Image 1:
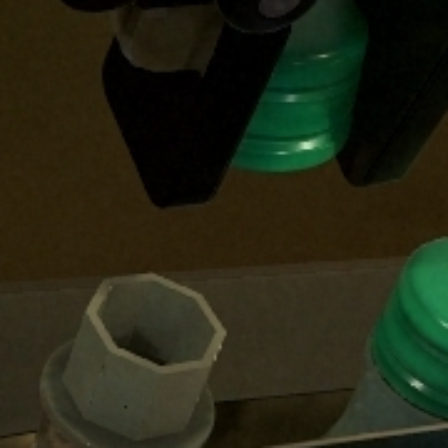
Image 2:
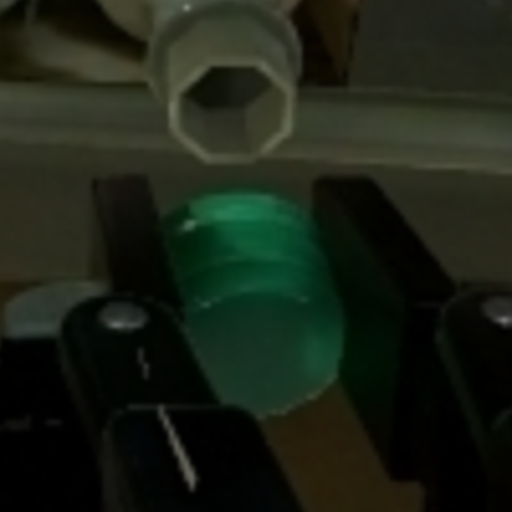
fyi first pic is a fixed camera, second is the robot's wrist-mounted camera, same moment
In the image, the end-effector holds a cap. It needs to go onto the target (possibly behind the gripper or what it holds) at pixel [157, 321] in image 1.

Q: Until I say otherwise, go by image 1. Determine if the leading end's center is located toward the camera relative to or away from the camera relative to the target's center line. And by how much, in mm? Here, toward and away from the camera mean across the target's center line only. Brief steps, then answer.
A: Image 1: leading end at [251, 120], target at [157, 321]
Image 2: leading end at [226, 258], target at [231, 111]
Let g be the gap along the axis, d the offset away from image 1's camera, and s the offset to the right in image 1
s ≈ 2.3 mm
In image 1 it looks 28.8 mm out along the axis: 0.75 g + 0.66 d = 28.8
In image 2 it looks -4.1 mm across the axis (right is positive): -0.78 d - 0.62 s = -4.1
Solving: g = 35.4 mm, d = 3.4 mm
Final answer: away, 3.4 mm
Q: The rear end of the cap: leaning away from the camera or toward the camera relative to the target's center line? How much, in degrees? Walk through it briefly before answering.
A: If it were straight, the cap would be seen about 55° from end-on
It's seen about 60° from end-on
Its rear end leans 60 - 55 = 5° away from the camera, so its leading end points toward the camera
Final answer: away, 5°
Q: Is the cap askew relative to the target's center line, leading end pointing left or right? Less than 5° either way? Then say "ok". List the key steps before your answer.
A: Leading end at [251, 120]
10 mm back along its center line: [264, 54]
If it were straight, that would be at [275, 60]
The difference has a component of 12.0 px left
At about 7.88 px/mm, that's 12.0 / 7.88 = 1.5 mm
Its rear end leans asin(1.5 / 10) = 9° that way, so its leading end points right
Final answer: right
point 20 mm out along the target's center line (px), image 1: [196, 216]
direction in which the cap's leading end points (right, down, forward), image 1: [-0.18, 0.79, 0.58]
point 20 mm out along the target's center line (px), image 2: [245, 185]
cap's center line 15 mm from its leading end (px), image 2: [245, 348]
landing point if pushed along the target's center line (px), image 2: [206, 117]
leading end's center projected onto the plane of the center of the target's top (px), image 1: [178, 312]
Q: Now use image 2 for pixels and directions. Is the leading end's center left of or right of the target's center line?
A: left
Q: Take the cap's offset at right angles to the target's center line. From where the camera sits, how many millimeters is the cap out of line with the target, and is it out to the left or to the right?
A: 4.0 mm, to the left
